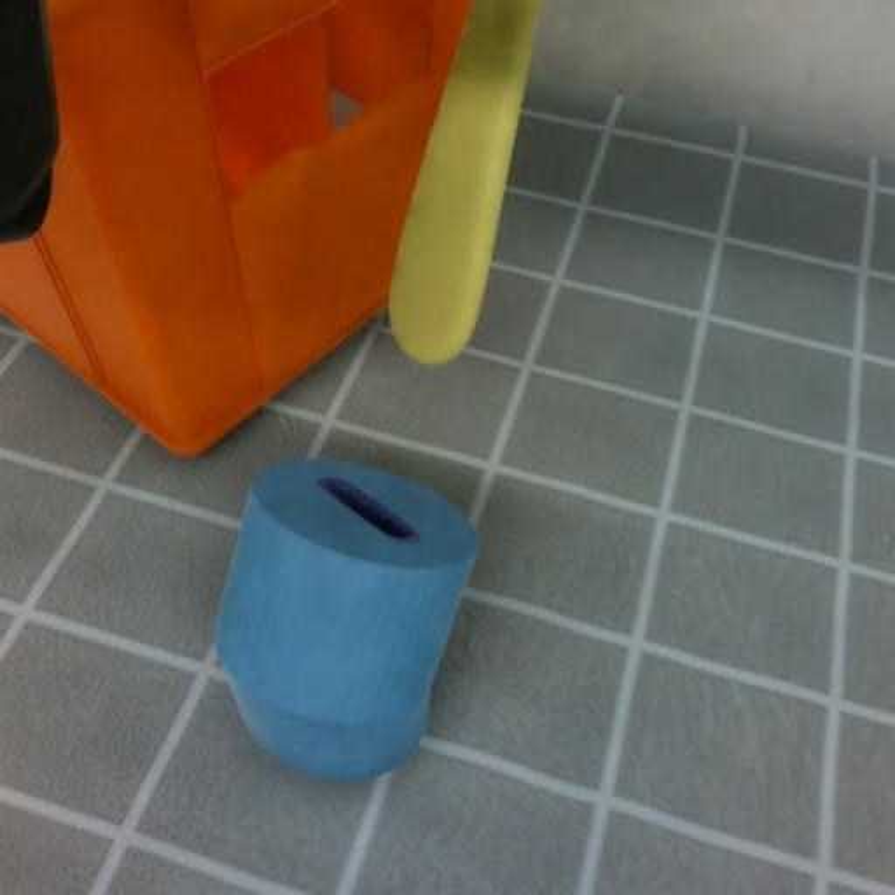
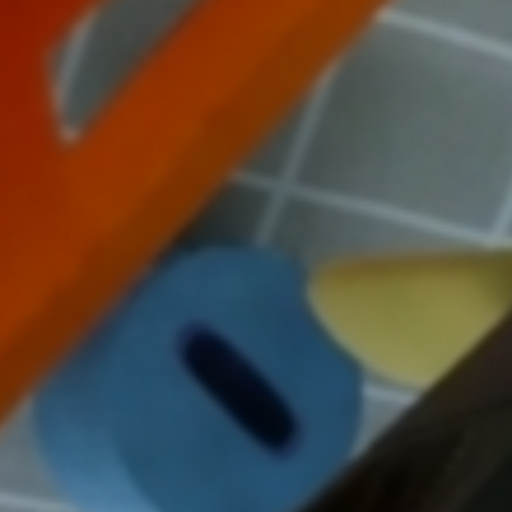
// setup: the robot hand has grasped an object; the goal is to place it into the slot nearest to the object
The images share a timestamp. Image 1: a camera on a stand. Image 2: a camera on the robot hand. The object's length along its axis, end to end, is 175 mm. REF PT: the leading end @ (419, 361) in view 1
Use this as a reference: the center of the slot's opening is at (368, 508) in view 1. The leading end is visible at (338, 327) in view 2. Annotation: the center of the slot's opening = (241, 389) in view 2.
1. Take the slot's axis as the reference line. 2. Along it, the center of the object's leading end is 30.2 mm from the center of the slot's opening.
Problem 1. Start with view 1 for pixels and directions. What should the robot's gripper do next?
Swing the object's rear end 3 degrees right, pivoting on its leading end. Move the object 0.12 cm left and 0.70 cm toward the camera. Then guide it straight in.
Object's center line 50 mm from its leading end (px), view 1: (482, 96)
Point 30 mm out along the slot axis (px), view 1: (410, 368)
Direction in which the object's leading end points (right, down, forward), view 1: [-0.23, 0.91, 0.35]
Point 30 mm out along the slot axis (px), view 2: (332, 377)
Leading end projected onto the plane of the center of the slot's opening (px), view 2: (247, 344)
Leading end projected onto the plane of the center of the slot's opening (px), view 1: (377, 497)
